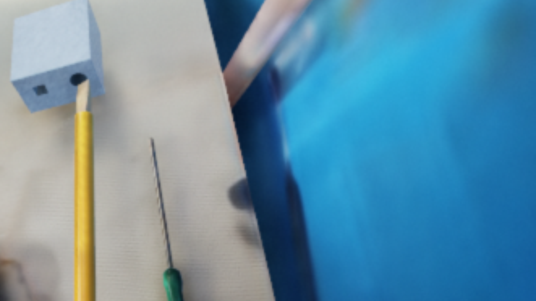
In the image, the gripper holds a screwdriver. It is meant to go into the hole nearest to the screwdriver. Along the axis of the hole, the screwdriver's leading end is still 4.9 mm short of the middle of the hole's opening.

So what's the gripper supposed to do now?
Swing the screwdriver's rear end 9° to the near side, pivoting on its leading end. Move the screwdriver 1.9 mm left and 3.2 mm to the far side. Then slide it straight in.
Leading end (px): [83, 82]
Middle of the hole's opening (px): [78, 79]
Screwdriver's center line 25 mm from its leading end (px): [85, 137]
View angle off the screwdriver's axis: 54°
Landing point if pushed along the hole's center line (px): [83, 73]
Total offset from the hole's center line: 3.7 mm
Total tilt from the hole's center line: 9°
